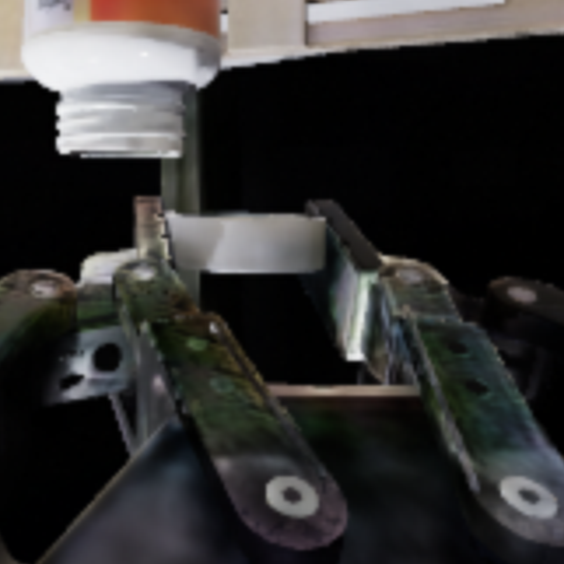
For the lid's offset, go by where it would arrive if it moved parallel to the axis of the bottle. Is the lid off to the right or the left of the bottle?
It's off to the right.
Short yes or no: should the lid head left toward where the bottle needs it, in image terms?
Yes
